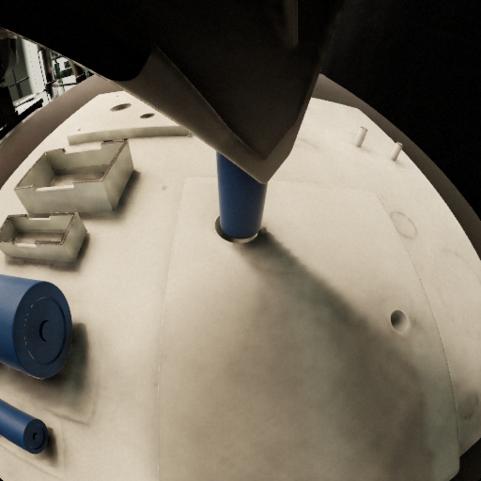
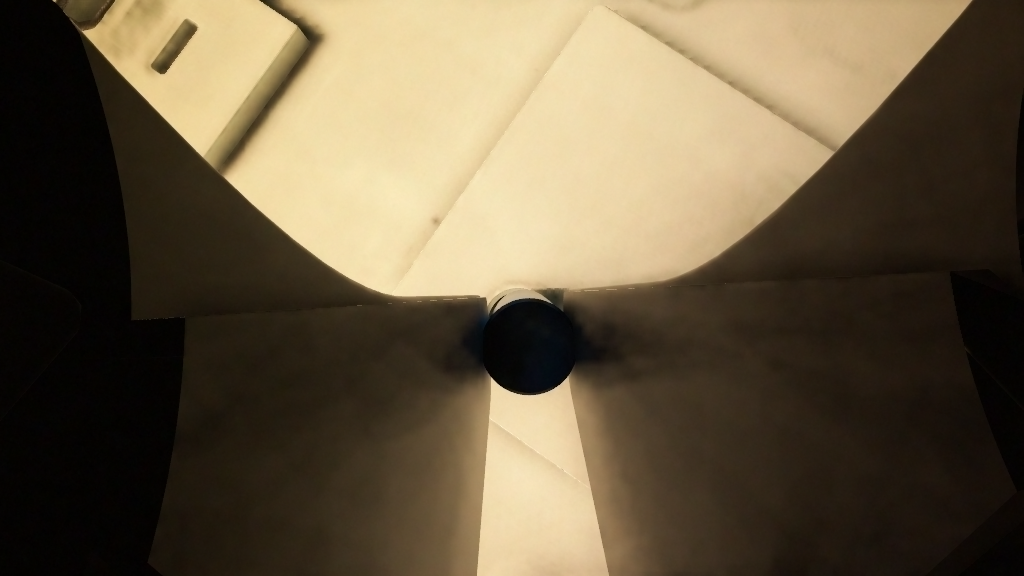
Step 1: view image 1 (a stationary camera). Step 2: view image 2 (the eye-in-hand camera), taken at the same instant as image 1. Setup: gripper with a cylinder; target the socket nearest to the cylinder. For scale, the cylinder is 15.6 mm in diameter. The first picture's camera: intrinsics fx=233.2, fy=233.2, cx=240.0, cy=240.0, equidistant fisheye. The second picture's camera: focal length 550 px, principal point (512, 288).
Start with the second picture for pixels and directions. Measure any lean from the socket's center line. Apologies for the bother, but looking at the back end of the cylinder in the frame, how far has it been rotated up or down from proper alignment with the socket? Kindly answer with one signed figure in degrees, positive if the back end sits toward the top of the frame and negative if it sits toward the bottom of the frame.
-6°
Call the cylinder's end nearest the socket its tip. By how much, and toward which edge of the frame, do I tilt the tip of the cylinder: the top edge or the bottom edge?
6° toward the bottom edge
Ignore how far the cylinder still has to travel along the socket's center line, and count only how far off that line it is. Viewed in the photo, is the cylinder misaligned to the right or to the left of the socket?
Right
